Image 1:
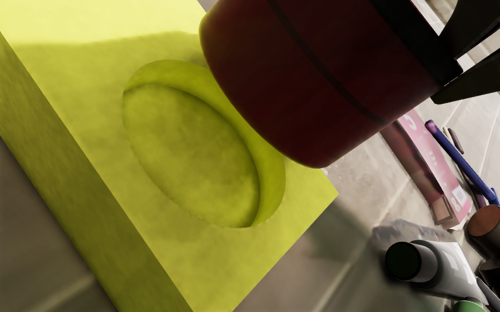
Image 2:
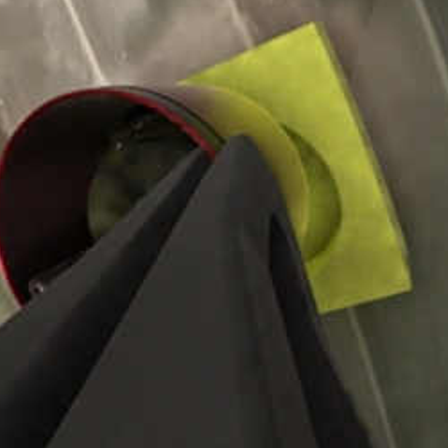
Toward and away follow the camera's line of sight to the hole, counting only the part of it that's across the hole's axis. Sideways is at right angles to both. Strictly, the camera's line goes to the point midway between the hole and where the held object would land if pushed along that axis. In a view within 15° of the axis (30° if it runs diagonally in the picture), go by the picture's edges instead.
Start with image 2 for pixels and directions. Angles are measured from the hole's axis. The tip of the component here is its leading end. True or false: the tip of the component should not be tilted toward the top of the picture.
False

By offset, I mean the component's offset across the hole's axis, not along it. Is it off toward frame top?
Yes

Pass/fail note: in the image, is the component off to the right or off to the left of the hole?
Off to the left

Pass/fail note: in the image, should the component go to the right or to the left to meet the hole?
To the right

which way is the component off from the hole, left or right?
left

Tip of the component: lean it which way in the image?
Left

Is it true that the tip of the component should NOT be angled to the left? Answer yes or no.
no

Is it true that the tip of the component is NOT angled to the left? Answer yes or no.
yes
